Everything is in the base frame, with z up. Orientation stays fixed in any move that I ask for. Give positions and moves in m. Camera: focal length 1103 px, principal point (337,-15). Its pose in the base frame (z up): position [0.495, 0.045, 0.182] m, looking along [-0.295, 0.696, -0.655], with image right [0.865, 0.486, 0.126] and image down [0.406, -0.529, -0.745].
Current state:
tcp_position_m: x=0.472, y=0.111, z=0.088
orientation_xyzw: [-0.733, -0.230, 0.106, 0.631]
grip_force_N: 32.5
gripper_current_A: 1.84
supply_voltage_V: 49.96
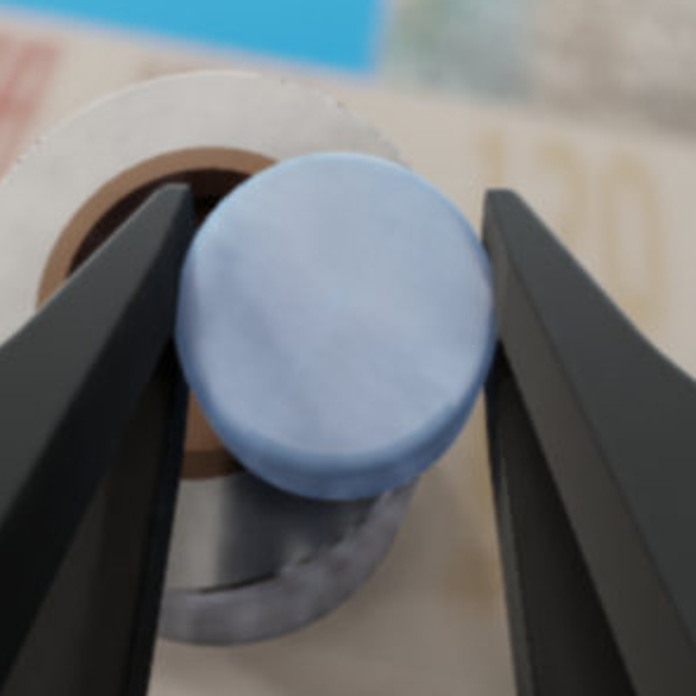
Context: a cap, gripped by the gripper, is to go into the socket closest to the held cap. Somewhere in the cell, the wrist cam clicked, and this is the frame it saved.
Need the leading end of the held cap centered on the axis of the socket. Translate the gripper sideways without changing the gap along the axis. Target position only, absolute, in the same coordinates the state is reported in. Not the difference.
x=0.456, y=0.108, z=0.087
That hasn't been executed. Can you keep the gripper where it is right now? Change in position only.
x=0.000, y=0.000, z=0.000
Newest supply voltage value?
49.96 V
